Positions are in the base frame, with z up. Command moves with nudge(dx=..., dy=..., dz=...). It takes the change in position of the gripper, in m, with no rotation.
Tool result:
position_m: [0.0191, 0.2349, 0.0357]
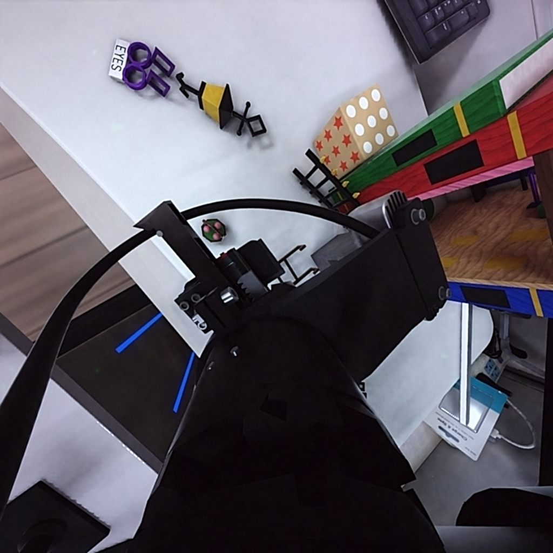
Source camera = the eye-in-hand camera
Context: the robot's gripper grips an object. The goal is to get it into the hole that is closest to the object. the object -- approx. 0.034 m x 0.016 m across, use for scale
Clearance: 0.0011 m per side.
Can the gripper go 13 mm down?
nudge(dx=0.0000, dy=0.0000, dz=-0.0130)
